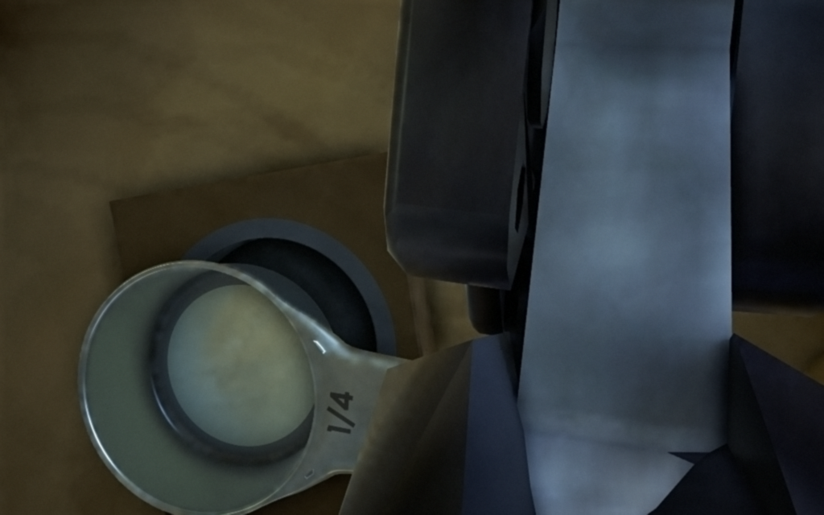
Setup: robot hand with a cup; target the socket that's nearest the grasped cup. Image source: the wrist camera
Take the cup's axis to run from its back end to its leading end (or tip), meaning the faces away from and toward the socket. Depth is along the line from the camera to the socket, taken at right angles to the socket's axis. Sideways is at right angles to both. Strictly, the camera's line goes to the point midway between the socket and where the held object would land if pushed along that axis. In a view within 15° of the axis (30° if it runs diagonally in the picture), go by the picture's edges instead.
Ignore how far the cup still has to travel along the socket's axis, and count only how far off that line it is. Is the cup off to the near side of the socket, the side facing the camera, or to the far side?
far

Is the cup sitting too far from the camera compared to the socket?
Yes

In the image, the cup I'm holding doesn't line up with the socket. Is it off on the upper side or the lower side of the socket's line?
lower
